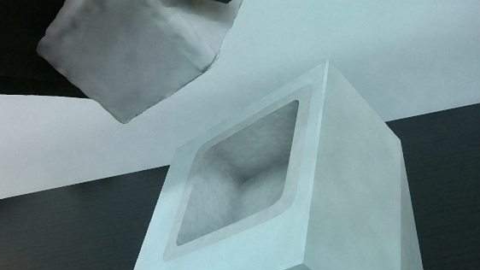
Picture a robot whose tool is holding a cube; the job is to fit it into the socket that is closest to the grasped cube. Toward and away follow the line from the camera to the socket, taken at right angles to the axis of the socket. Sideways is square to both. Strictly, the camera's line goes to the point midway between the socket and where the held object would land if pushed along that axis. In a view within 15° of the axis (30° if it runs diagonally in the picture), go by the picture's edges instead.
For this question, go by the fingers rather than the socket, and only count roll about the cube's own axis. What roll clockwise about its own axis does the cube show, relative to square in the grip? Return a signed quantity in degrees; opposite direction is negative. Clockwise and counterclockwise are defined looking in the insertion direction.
1.3

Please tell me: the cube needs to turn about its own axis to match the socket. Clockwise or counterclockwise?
Counterclockwise

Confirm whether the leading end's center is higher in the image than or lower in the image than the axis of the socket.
Higher

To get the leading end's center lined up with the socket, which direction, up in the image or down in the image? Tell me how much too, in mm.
Down, 13.4 mm

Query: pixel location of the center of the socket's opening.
(237, 172)

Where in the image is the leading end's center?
(190, 56)

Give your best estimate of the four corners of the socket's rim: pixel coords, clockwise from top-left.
(203, 150), (300, 96), (282, 201), (173, 250)

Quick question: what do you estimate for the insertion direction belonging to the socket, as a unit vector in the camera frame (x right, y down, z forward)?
[0.65, 0.57, 0.51]

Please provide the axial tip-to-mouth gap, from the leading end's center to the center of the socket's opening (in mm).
29.5 mm

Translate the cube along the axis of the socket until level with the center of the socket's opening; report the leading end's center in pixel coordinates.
(272, 133)

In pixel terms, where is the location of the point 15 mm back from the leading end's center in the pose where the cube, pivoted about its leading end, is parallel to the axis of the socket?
(142, 10)

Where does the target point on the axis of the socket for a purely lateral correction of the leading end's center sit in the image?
(152, 98)

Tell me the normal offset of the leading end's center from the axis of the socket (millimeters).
13.4 mm
